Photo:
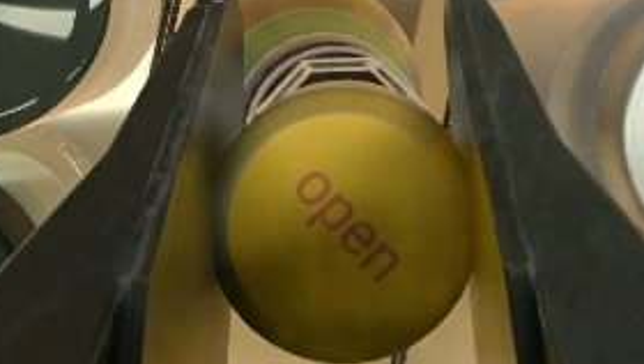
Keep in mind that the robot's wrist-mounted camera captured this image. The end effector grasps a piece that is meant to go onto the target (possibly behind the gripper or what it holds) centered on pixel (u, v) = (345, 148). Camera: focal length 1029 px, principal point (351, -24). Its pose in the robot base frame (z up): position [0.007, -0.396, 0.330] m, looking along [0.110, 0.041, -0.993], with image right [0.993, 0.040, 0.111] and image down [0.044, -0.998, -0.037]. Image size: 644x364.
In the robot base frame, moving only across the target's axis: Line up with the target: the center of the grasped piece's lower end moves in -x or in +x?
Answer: +x

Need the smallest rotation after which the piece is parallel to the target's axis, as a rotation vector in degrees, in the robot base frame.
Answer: [-1, 7, 0]

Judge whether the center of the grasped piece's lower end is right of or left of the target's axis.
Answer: left

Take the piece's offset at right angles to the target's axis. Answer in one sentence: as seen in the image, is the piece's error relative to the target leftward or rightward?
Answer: Its error is leftward.

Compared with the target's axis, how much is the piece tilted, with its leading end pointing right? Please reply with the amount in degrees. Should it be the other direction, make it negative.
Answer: 7

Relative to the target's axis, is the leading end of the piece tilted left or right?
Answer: right

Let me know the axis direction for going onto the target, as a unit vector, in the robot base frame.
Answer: [0.00, 0.00, -1.00]

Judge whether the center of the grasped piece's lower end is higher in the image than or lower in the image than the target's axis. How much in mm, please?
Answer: lower, 6 mm

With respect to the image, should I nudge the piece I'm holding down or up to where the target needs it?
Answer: up

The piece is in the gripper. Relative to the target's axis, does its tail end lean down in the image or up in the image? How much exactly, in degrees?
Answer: down, 1°
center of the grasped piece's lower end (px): (344, 206)
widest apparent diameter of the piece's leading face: 255 px
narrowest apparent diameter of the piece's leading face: 252 px
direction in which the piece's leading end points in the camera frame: [0.02, 0.02, 1.00]
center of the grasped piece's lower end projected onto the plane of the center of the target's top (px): (334, 187)
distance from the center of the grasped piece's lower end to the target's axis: 6 mm
